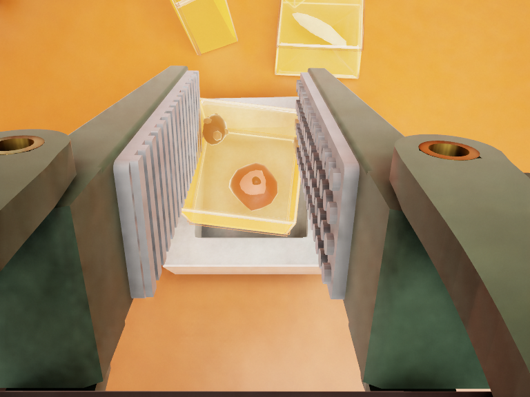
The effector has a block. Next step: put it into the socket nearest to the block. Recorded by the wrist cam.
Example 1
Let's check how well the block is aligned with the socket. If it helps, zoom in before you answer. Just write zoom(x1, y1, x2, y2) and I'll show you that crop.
zoom(140, 110, 360, 330)
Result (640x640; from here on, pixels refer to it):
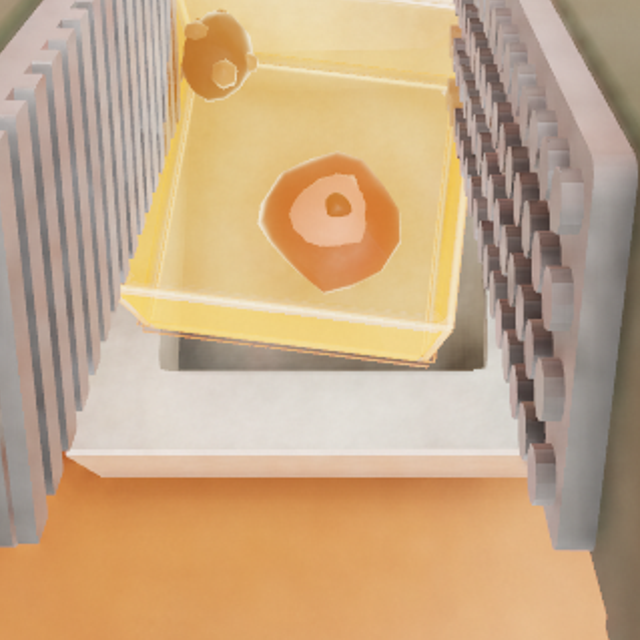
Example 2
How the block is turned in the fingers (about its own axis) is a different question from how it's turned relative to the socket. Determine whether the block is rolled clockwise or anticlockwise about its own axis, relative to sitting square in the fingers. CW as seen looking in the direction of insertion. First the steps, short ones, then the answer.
Across its bottom, its midline runs from [165, 186] to [450, 221]
Square in the fingers, that would run from [163, 202] to [450, 205]
So it's rolled about 7° clockwise
Final answer: clockwise
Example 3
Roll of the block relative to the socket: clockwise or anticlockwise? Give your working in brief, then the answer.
Across its bottom, its midline runs from [165, 186] to [450, 221]
Matched to the socket, that would run from [163, 201] to [450, 205]
So it's rolled about 7° clockwise
Final answer: clockwise
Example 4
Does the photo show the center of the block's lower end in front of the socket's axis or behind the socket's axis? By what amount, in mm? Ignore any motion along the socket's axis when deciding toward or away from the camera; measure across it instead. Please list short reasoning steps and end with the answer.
Bottom at [307, 203], socket at [325, 204]
Gap along the axis ≈ 2.6 mm
Pushed straight in, it lands at [309, 212]
Its miss has a component of 4.1 px toward the viewer
Scale that way ≈ 9.37 px/mm
Offset = 4.1 / 9.37 = 0.4 mm
Final answer: in front, 0.4 mm
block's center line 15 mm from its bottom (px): [303, 140]
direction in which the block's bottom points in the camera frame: [-0.02, 0.33, 0.94]
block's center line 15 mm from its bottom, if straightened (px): [290, 144]
